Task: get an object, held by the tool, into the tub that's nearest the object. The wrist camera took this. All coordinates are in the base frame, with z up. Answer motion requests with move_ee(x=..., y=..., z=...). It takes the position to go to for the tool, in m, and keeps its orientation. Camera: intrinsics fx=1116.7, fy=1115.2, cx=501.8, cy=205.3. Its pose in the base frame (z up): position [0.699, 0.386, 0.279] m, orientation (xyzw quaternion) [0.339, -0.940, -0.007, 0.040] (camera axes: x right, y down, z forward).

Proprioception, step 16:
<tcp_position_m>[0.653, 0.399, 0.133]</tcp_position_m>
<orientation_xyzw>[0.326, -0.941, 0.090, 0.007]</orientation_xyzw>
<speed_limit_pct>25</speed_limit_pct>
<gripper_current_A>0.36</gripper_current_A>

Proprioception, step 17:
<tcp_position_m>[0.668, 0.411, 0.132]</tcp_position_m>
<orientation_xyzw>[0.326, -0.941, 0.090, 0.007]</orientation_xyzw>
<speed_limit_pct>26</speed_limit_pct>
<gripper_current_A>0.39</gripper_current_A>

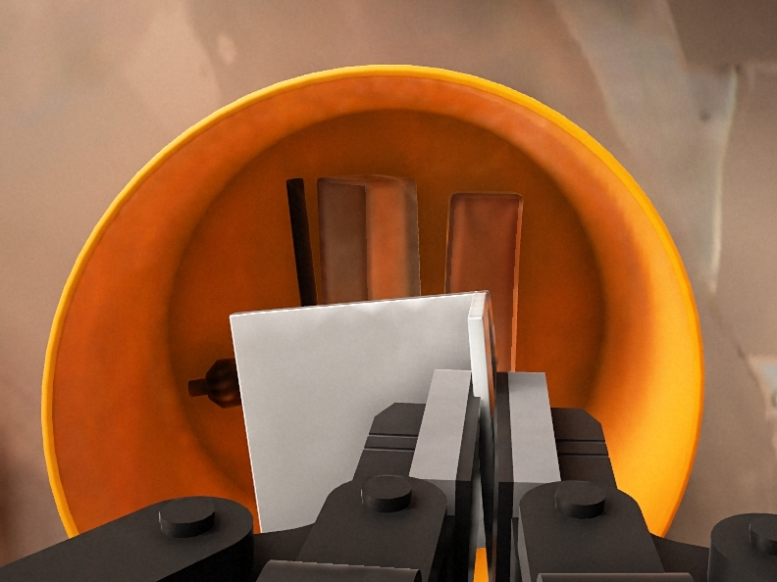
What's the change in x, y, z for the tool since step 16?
[0.015, 0.012, -0.001]
